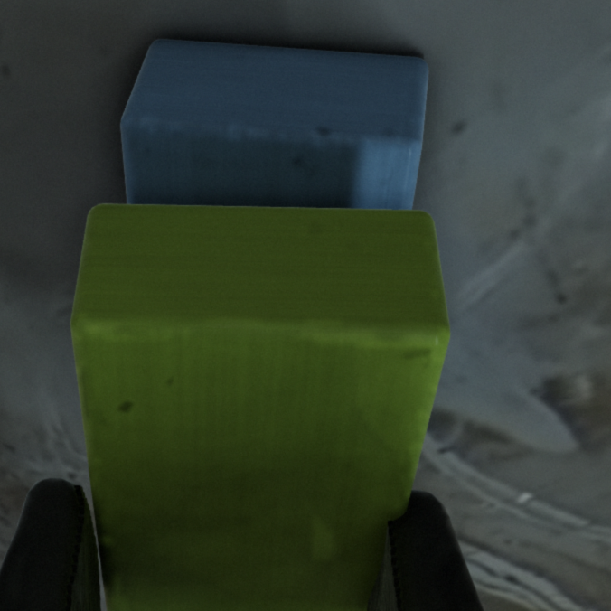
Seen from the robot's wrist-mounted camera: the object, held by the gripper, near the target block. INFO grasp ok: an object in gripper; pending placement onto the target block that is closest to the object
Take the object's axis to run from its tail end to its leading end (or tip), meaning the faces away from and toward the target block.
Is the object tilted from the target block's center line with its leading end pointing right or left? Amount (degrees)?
8° left

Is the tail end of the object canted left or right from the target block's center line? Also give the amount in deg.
8° right
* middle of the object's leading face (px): [248, 417]
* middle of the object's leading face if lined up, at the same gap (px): [242, 433]

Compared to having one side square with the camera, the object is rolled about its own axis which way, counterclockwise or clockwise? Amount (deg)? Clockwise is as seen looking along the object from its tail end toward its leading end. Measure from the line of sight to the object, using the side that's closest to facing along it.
1° clockwise
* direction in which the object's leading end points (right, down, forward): [0.06, -0.76, 0.64]
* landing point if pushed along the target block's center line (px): [264, 335]
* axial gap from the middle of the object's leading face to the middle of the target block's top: 12.1 mm
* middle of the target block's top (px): [259, 352]

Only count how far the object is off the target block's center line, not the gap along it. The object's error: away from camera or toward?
Toward the camera.

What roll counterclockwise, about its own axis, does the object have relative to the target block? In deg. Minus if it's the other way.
-1
